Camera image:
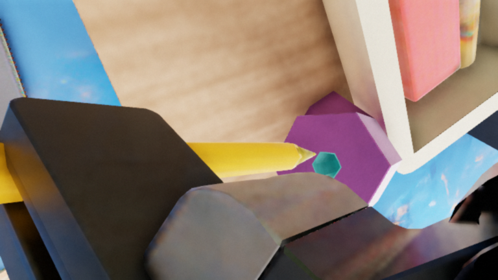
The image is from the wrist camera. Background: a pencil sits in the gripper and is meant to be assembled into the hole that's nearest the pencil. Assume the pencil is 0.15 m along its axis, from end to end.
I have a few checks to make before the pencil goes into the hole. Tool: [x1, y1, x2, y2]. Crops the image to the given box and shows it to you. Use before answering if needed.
[260, 90, 370, 200]
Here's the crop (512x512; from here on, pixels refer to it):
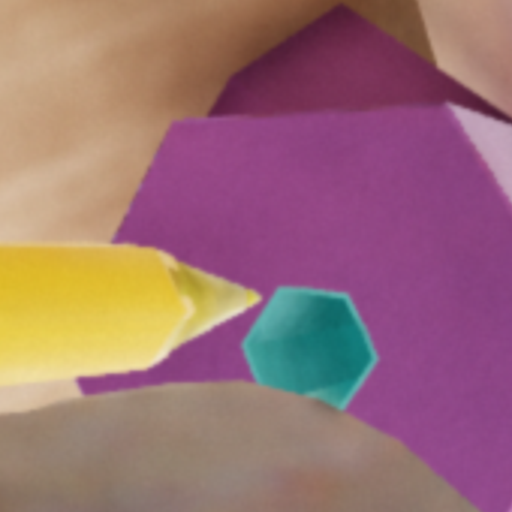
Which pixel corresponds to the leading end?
(258, 297)
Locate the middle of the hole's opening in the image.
(308, 351)
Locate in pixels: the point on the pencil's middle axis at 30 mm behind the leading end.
(17, 310)
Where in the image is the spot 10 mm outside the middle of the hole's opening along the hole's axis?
(272, 359)
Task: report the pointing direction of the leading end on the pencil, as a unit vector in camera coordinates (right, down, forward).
[0.60, 0.01, 0.80]
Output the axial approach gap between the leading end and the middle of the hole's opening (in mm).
20 mm
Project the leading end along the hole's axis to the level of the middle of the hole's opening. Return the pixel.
(333, 289)
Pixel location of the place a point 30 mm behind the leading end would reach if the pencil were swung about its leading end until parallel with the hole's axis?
(89, 316)
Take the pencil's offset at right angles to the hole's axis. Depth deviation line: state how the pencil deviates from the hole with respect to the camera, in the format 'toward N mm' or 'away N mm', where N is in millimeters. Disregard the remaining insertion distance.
toward 3 mm
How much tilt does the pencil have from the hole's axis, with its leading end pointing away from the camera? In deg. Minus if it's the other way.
-8.5
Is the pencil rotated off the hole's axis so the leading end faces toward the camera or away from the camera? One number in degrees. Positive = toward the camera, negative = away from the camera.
8.5
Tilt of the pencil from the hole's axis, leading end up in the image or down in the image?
down
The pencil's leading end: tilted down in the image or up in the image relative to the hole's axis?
down
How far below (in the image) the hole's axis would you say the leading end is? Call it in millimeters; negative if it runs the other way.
-5
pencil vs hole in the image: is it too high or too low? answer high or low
high
